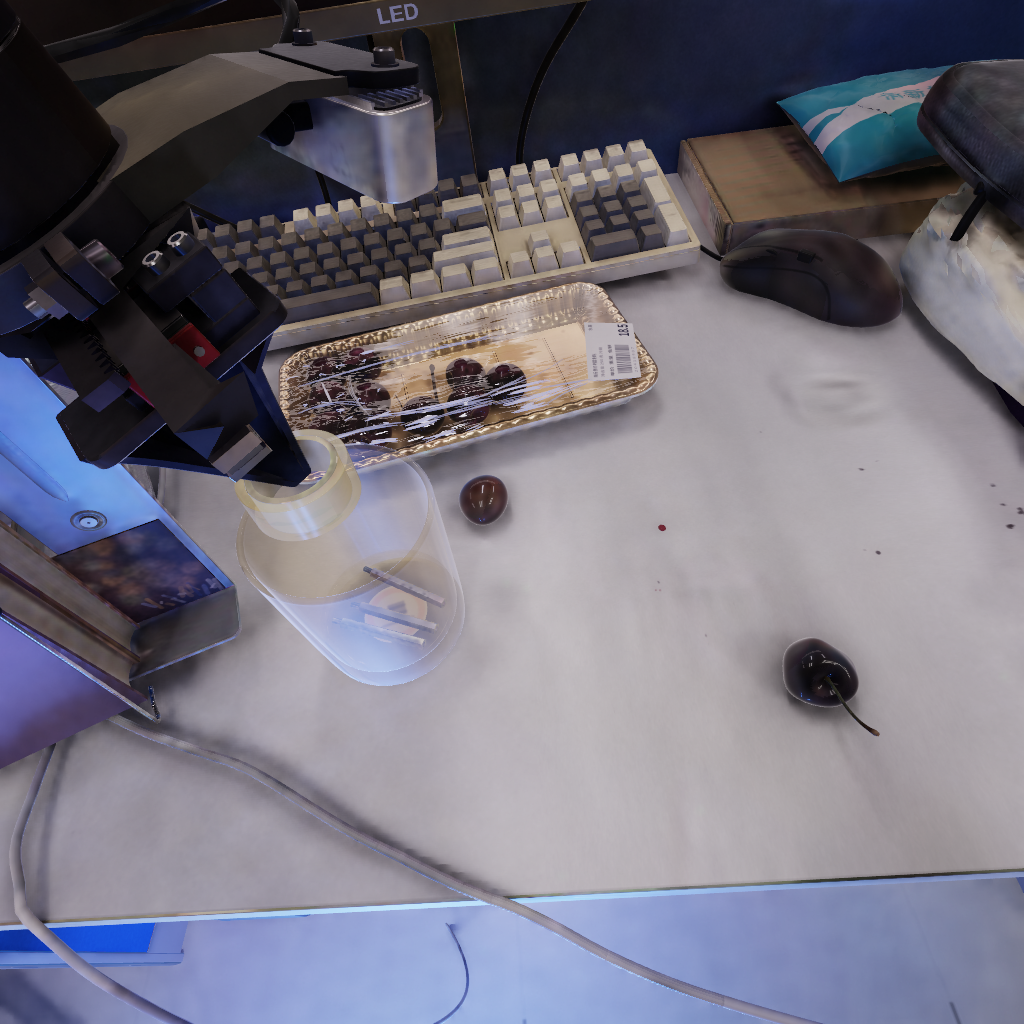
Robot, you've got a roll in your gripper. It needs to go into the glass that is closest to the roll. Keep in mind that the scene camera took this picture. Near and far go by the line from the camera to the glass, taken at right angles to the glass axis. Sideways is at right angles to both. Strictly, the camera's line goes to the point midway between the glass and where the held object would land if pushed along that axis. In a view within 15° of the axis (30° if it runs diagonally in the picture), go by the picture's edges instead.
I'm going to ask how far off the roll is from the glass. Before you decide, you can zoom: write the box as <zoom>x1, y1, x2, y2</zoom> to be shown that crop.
<zoom>130, 390, 500, 760</zoom>
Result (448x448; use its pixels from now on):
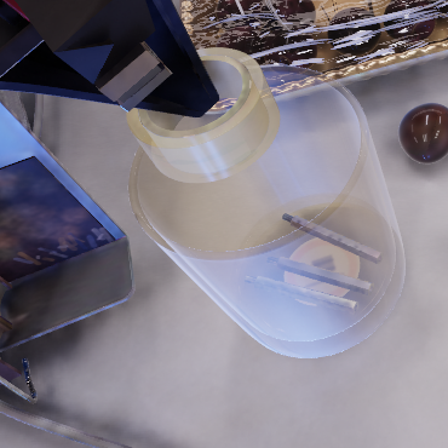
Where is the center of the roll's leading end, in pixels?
(216, 131)
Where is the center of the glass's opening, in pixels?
(249, 151)
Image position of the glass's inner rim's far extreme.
(209, 85)
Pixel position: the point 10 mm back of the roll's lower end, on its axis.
(204, 110)
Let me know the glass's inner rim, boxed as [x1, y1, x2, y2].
[137, 68, 360, 250]
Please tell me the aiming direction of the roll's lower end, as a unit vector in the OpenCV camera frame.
[0.09, 0.63, 0.77]
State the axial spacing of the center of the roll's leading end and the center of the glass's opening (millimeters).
9
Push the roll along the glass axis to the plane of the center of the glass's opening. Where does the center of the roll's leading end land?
(226, 147)
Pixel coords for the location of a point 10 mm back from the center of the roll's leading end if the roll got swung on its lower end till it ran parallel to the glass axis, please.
(203, 110)
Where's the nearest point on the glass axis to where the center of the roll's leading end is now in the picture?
(240, 134)
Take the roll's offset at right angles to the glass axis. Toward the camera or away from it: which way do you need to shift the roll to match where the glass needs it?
Toward
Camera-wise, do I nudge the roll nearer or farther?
nearer
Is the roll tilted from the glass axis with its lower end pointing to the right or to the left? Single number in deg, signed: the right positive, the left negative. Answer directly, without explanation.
-1
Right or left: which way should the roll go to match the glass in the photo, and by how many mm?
Right, 6 mm
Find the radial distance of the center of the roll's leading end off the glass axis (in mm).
9
